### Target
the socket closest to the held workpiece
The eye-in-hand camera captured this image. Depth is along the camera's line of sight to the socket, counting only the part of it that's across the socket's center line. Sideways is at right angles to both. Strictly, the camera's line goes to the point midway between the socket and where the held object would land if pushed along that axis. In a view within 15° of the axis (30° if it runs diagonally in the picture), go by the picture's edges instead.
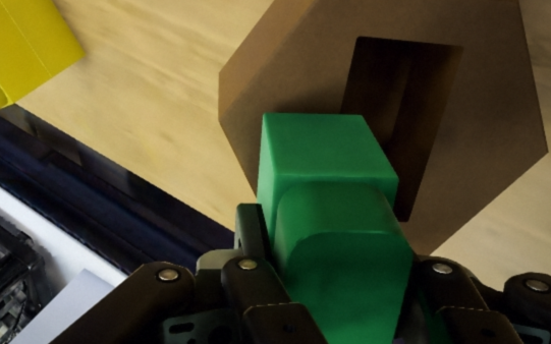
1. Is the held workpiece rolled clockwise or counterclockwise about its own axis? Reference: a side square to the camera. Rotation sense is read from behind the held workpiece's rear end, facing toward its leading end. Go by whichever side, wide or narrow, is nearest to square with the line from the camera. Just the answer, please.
Clockwise

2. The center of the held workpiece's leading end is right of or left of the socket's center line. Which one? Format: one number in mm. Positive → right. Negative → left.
-32.1

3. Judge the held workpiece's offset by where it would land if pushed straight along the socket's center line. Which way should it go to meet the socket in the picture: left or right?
Right

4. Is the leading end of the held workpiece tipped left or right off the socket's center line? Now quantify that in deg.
0°

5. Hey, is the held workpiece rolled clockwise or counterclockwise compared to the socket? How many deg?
4° counterclockwise

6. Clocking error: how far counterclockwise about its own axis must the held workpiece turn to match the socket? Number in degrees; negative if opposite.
-4

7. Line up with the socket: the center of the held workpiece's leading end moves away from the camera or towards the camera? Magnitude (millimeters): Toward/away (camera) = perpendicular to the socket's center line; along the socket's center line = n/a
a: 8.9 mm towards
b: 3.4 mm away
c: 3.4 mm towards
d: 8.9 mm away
a

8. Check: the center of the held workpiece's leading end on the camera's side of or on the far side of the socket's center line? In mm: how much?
8.9 mm to the far side
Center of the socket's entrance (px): x=384, y=137
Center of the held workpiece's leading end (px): x=302, y=197
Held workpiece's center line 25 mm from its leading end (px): x=314, y=244
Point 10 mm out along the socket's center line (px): x=393, y=151
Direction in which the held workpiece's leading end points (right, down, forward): [0.02, -0.45, 0.89]
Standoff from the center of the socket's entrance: 2.8 mm
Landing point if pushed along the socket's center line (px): x=301, y=193
